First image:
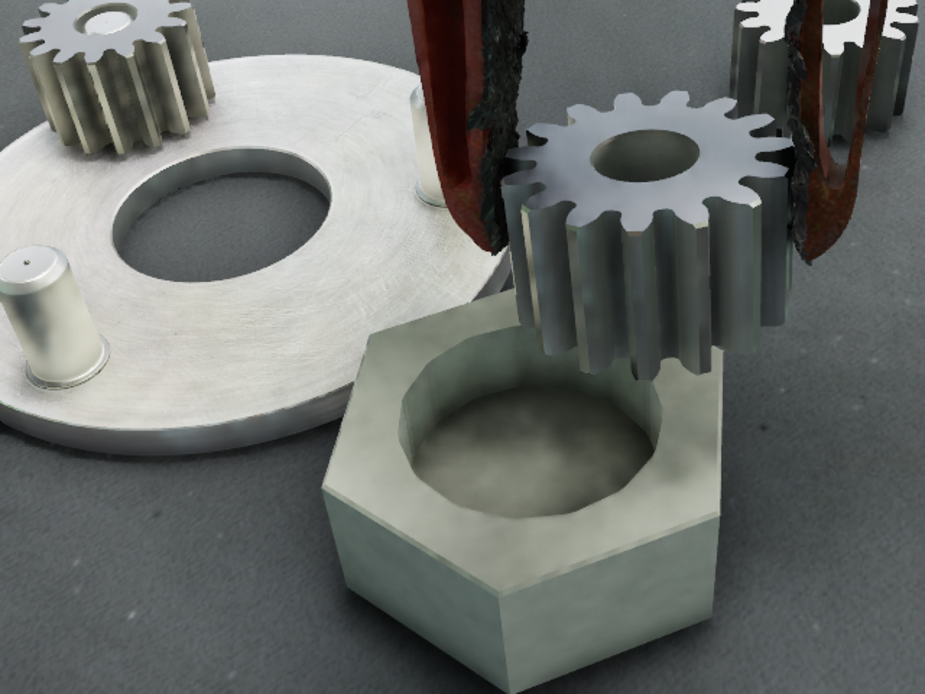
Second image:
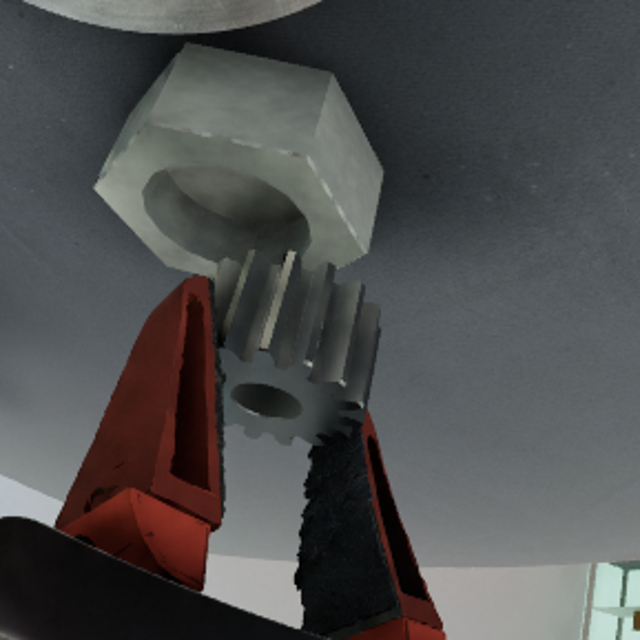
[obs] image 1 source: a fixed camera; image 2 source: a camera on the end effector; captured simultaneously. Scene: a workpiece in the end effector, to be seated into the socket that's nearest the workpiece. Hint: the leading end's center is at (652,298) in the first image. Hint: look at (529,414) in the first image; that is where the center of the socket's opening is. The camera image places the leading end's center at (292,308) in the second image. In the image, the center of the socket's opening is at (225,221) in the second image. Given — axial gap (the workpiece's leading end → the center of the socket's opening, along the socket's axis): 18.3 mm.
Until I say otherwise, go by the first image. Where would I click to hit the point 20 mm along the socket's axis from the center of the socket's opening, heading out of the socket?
(521,324)
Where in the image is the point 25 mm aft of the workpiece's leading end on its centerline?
(644,157)
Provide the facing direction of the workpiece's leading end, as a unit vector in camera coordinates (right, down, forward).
[0.13, 0.80, 0.59]
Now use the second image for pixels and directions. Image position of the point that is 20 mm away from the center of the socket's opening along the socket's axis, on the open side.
(201,289)
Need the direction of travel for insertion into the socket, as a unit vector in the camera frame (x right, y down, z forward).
[0.24, -0.78, 0.58]
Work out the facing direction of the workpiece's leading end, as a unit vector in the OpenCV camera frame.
[0.23, -0.70, 0.67]
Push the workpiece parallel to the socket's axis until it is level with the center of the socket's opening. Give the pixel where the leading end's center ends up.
(308,244)
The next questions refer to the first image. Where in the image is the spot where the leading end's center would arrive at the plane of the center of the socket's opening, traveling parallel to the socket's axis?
(650,380)
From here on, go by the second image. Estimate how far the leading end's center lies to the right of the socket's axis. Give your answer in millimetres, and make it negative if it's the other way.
21.5
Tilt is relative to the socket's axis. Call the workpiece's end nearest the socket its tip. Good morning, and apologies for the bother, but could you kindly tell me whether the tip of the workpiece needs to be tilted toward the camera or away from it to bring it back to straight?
Toward
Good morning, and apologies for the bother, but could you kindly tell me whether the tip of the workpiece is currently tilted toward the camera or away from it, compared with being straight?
Away
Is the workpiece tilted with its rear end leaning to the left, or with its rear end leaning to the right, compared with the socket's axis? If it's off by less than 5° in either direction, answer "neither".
neither
